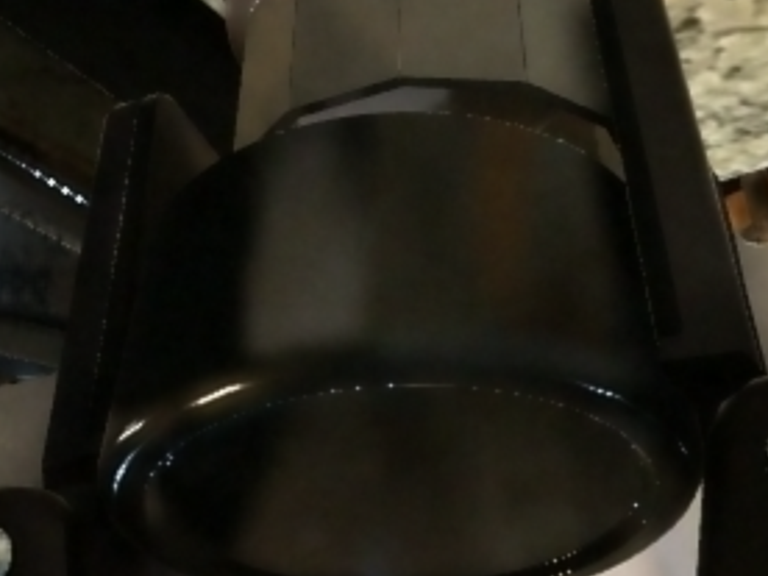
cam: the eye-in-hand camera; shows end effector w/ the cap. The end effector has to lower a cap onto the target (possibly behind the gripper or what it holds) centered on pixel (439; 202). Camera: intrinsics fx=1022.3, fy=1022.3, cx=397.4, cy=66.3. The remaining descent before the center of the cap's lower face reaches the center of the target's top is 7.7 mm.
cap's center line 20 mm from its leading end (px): (404, 499)
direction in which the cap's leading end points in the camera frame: [0.01, -0.70, 0.72]
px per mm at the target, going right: 10.6
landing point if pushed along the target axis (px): (405, 200)

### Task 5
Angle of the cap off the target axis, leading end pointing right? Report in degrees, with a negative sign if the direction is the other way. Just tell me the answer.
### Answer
+1

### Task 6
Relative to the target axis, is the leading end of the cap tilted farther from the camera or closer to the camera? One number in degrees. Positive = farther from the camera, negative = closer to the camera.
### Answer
+7

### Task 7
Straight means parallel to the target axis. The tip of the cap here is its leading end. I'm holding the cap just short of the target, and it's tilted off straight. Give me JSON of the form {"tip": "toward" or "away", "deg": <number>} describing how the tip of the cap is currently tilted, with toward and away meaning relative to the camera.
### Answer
{"tip": "away", "deg": 7}

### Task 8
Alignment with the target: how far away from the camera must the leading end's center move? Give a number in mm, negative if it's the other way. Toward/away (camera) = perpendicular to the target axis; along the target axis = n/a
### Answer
+0.5

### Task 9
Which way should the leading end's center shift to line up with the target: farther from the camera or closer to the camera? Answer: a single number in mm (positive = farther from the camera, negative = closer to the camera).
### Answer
+0.5
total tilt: 7°
